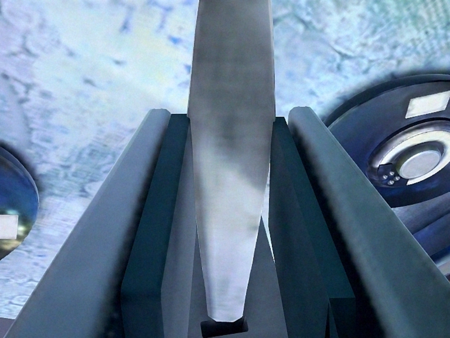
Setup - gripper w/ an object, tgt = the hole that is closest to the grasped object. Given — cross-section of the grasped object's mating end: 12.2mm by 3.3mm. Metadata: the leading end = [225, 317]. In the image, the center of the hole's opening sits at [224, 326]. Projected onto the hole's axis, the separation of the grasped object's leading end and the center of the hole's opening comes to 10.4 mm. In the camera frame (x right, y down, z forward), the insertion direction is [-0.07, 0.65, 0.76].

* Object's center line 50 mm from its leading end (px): [228, 210]
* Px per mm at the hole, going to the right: 3.4
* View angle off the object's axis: 24 degrees
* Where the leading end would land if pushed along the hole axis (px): [222, 331]
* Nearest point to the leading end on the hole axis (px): [226, 312]
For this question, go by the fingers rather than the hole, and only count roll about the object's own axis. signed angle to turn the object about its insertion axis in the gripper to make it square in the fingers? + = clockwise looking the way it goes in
-2°
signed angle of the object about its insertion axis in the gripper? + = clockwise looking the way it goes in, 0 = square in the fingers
+2°
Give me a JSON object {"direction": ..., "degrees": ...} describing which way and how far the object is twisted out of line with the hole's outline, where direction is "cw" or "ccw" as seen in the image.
{"direction": "cw", "degrees": 12}
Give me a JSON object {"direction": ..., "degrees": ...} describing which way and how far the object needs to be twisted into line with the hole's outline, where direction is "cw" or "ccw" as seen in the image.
{"direction": "ccw", "degrees": 12}
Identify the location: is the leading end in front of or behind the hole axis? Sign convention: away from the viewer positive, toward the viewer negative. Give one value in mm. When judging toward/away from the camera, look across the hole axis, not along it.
-2
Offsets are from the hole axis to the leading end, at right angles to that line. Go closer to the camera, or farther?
Farther.
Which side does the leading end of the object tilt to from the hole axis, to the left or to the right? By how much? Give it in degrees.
Right, 3 degrees
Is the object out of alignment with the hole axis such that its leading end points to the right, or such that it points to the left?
Right
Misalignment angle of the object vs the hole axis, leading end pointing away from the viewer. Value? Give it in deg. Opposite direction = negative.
0
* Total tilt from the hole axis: 3 degrees
